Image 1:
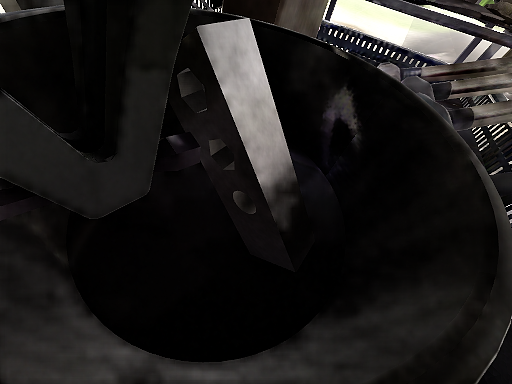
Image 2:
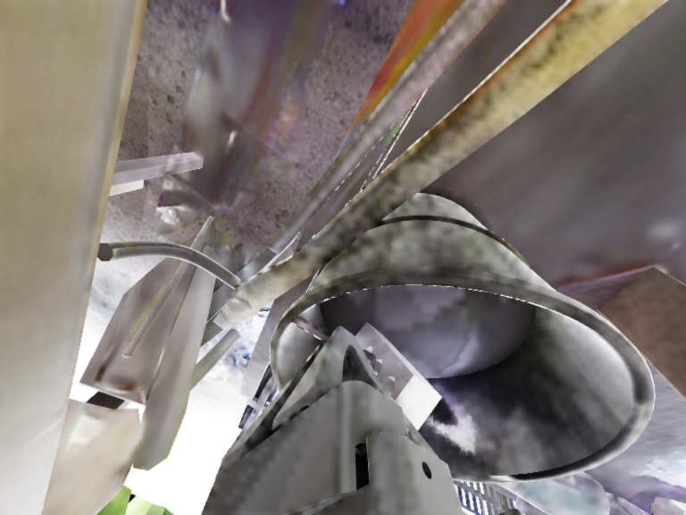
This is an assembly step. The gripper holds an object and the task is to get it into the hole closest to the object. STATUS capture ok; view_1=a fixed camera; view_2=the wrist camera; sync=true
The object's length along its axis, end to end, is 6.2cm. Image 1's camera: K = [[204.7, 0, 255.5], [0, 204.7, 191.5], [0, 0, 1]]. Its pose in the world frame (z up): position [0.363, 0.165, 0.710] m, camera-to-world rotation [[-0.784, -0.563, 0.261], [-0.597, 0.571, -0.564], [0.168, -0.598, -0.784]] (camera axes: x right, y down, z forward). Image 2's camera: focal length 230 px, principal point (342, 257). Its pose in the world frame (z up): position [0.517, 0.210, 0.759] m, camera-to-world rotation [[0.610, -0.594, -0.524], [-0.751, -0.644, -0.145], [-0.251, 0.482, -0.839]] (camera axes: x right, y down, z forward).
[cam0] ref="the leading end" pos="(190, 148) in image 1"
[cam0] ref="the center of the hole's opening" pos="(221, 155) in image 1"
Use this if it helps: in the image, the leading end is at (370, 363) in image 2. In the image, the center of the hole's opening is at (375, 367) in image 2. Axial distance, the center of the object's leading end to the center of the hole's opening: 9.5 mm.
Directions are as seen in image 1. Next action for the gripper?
Tilt the object's tail end 11° down in the image and 6° away from the camera, pivoting on its leading end. Shift the object 8.0 mm down in the image. Then guide it straight in.
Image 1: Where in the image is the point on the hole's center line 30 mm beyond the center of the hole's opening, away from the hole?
(152, 203)
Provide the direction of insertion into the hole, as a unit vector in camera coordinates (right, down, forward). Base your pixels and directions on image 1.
[0.59, -0.58, 0.57]
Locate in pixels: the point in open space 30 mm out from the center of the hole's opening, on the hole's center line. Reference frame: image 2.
(343, 342)
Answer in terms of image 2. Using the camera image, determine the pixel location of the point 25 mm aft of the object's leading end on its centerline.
(342, 346)
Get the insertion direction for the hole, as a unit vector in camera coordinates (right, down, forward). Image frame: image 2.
[0.76, 0.64, 0.14]
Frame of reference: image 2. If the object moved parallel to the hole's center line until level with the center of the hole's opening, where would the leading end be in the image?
(380, 371)
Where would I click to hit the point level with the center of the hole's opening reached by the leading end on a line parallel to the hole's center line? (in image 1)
(209, 136)
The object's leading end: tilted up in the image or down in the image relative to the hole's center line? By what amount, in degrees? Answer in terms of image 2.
6° up
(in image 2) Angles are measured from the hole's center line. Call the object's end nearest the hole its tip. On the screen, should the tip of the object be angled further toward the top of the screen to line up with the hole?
No
